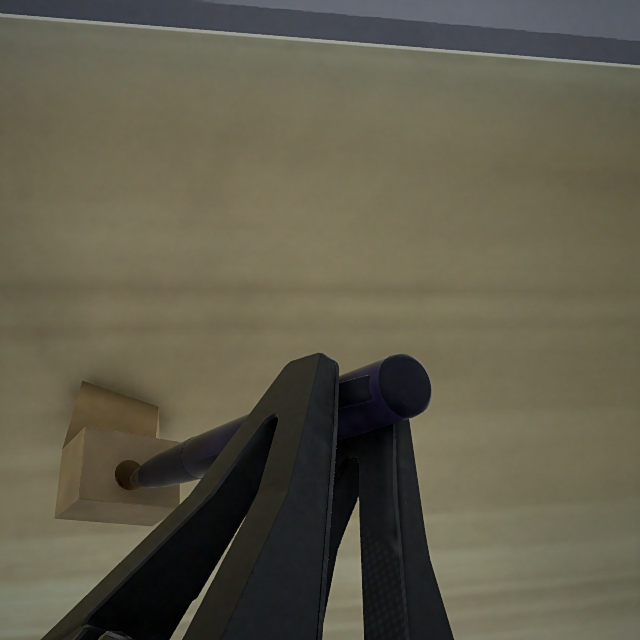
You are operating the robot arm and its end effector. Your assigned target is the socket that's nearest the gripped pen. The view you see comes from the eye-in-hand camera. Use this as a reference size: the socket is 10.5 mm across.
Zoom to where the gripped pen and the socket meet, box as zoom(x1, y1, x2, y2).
zoom(70, 400, 180, 510)
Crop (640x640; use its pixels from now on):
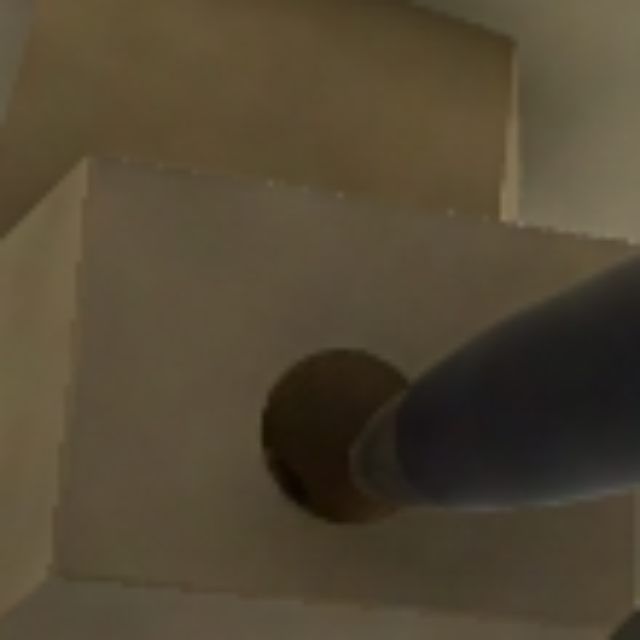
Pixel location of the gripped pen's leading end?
(380, 463)
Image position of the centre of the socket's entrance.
(348, 436)
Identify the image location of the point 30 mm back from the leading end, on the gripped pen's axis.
(606, 384)
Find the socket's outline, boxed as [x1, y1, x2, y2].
[260, 348, 433, 525]
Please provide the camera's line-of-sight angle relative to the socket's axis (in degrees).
29.2 degrees
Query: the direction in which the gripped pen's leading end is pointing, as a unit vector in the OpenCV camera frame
[-0.60, 0.32, 0.73]
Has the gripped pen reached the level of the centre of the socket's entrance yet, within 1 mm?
yes
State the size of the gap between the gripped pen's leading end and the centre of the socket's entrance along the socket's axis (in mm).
0.4 mm
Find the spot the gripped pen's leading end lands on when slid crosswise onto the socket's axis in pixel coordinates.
(351, 433)
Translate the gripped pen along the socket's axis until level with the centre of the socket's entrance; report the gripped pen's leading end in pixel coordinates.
(377, 466)
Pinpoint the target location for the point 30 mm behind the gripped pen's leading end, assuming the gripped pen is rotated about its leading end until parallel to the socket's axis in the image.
(616, 286)
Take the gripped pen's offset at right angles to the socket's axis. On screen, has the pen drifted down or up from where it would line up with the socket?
Down
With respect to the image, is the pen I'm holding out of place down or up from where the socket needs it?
down
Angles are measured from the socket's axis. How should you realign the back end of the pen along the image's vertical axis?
Tilt it up
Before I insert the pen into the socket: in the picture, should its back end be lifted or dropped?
Lifted
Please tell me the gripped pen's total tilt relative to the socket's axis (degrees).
10.1 degrees
